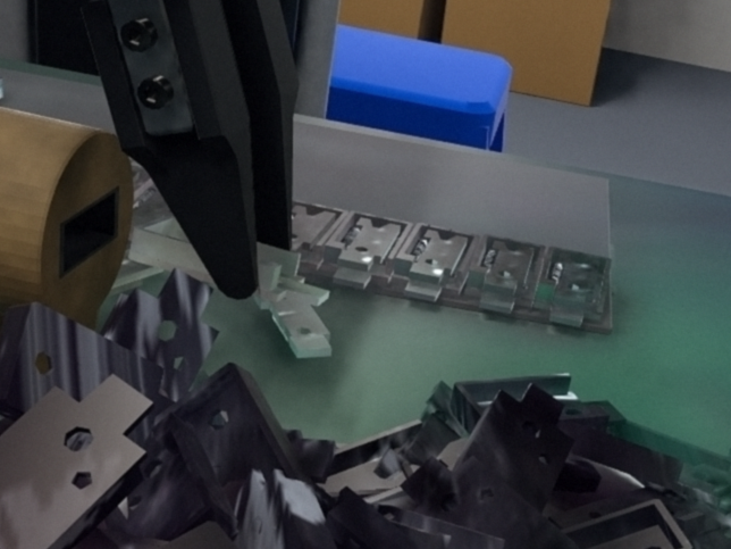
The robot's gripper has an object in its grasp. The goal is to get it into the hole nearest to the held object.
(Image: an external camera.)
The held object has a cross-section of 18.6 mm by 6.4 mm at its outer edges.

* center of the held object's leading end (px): [148, 236]
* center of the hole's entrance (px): [90, 230]
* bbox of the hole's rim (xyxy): [63, 191, 115, 272]
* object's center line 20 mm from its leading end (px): [242, 263]
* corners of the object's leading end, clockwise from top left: [132, 227], [168, 214], [162, 244], [126, 258]
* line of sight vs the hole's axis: 67°
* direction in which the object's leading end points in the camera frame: [-0.96, -0.28, 0.02]

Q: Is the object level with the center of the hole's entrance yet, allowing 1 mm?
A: no
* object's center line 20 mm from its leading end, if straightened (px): [242, 257]
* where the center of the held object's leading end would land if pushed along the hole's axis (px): [83, 221]

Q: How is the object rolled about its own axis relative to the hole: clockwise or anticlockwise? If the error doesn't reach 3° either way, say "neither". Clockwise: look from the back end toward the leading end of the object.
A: clockwise

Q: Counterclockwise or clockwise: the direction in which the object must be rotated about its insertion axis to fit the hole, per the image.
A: counterclockwise

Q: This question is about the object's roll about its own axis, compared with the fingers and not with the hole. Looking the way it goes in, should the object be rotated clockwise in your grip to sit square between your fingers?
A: No

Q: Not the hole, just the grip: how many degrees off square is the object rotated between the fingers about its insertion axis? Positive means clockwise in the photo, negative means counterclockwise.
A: 11°

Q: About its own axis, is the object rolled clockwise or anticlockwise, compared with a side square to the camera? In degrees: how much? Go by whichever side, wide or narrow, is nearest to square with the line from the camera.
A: 15° anticlockwise

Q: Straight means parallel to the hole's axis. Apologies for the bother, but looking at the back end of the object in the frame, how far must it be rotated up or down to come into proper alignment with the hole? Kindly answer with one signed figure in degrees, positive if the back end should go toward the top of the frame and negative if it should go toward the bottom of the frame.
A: +3°

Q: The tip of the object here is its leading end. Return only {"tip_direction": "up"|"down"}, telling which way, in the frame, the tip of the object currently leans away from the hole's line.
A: {"tip_direction": "up"}

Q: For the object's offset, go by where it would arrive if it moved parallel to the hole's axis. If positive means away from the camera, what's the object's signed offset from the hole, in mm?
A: -3.9 mm

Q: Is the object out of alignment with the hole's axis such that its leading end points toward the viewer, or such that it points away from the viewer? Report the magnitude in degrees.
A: 2° toward

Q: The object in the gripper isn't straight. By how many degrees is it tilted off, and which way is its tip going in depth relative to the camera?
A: 2°, tip toward the camera
